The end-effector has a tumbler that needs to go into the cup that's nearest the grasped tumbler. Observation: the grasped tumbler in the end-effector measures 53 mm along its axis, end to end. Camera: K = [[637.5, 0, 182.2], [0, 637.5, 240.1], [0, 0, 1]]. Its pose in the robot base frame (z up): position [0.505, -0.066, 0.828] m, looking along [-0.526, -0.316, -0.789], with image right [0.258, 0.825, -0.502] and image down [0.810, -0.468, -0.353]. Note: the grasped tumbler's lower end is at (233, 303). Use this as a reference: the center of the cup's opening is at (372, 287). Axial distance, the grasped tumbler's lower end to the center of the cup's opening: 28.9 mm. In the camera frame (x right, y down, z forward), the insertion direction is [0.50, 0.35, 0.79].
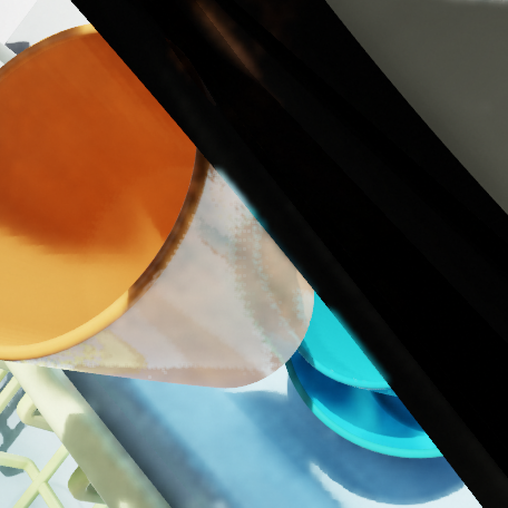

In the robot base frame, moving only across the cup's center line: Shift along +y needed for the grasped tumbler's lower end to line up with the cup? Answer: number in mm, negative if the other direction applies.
19.9
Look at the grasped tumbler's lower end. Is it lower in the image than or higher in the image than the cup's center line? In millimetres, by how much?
lower, 8.6 mm
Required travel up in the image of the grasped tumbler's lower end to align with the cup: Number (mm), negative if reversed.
8.6
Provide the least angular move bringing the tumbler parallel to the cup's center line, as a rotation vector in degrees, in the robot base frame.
[2, -1, 0]
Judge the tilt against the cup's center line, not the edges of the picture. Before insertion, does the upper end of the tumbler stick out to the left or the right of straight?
right
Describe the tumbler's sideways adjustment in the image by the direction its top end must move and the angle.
Left, 2°
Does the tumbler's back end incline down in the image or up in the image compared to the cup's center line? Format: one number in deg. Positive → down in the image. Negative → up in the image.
1
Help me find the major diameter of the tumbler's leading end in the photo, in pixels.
171 px
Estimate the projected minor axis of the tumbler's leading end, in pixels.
150 px
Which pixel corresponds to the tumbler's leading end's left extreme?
(159, 315)
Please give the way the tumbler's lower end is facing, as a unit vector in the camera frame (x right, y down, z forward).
[0.47, 0.35, 0.81]
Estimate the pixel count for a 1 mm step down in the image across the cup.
4.6
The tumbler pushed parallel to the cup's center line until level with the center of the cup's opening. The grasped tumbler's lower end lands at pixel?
(292, 340)
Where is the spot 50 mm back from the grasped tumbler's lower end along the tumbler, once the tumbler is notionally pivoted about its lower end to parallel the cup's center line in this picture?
(43, 184)
